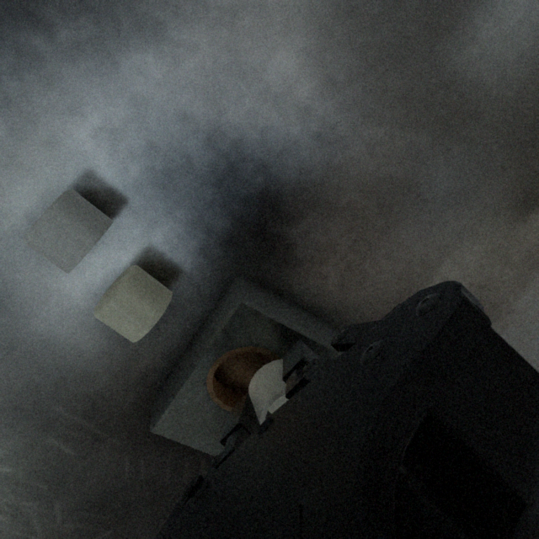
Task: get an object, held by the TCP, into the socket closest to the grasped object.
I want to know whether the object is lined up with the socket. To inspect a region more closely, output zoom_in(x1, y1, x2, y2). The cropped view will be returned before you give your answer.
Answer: zoom_in(140, 290, 370, 520)
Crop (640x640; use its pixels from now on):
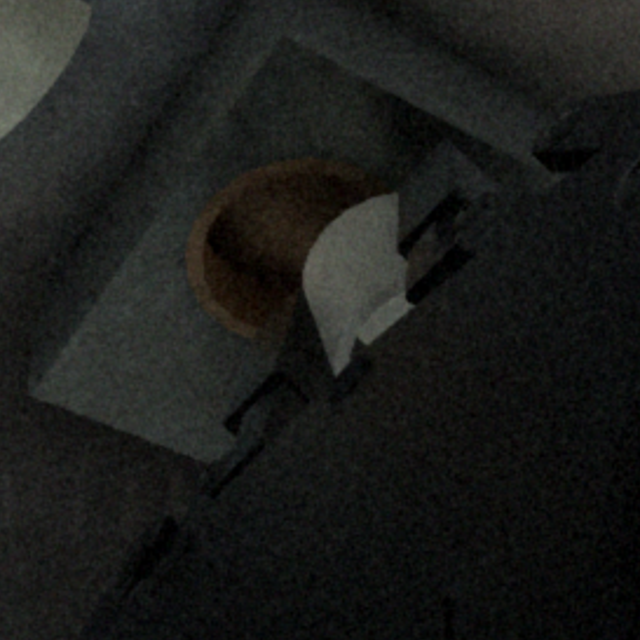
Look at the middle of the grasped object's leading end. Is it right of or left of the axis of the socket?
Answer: Right
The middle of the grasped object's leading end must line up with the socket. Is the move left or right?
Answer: Left
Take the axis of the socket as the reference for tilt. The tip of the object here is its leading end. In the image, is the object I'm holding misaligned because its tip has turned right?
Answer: No
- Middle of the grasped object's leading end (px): (385, 262)
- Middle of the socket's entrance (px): (300, 254)
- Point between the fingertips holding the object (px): (407, 295)
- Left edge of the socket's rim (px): (203, 275)
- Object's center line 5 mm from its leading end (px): (398, 291)
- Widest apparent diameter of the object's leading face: 174 px
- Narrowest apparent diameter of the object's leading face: 135 px
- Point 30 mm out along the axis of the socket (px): (332, 473)
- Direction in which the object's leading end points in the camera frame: [-0.27, -0.36, 0.89]
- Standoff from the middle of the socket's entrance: 3 mm
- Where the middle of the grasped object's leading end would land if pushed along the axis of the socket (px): (380, 243)
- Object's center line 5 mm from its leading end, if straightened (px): (392, 292)
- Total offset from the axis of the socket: 9 mm
